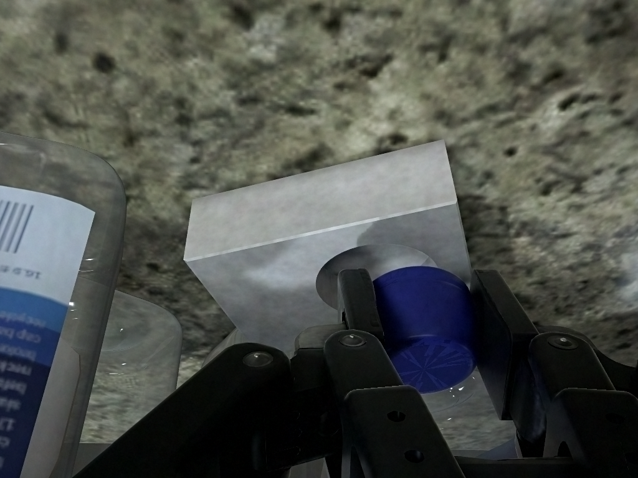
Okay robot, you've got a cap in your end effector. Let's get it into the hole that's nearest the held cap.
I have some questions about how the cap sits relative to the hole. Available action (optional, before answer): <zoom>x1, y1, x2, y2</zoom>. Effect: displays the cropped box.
<zoom>210, 50, 590, 430</zoom>
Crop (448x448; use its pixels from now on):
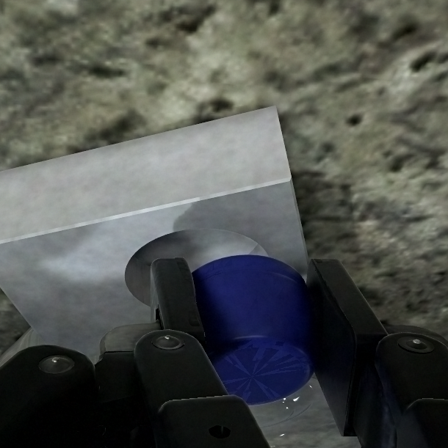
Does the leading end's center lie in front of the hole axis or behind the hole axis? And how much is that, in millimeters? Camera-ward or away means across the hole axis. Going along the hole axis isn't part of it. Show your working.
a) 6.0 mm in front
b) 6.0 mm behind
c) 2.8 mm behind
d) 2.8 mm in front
Leading end at [239, 294], hole at [197, 274]
Gap along the axis ≈ 11.1 mm
Pushed straight in, it lands at [234, 256]
Its miss has a component of 14.3 px toward the viewer
Scale that way ≈ 2.4 px/mm
Offset = 14.3 / 2.4 = 6.0 mm
So: a
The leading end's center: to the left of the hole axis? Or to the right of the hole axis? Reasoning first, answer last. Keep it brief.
Leading end at [239, 294], hole at [197, 274]
Gap along the axis ≈ 11.1 mm
Pushed straight in, it lands at [234, 256]
Its miss has a component of 38.8 px to the right
Scale that way ≈ 4.09 px/mm
Offset = 38.8 / 4.09 = 9.5 mm
So: right
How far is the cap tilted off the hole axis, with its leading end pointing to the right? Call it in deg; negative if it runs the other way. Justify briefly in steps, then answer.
Leading end at [239, 294]
20 mm back along its center line: [250, 367]
If it were straight, that would be at [250, 371]
The difference has a component of 0.0 px to the right
At about 4.71 px/mm, that's 0.0 / 4.71 = 0.0 mm
Its tail end leans asin(0.0 / 20) = 0° that way
So: 0
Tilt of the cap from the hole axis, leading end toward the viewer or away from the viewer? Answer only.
away
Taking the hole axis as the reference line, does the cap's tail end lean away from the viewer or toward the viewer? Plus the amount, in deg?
4 deg toward
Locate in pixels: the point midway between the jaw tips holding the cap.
[241, 298]
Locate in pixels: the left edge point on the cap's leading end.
[175, 300]
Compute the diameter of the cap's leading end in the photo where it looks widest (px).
131
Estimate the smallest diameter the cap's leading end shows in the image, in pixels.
80
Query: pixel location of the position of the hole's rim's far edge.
[203, 314]
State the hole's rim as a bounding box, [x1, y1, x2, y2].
[124, 228, 271, 314]
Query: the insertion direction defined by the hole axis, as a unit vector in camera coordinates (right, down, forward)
[-0.02, -0.77, 0.64]
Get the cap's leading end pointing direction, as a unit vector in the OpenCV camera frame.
[-0.01, -0.72, 0.69]
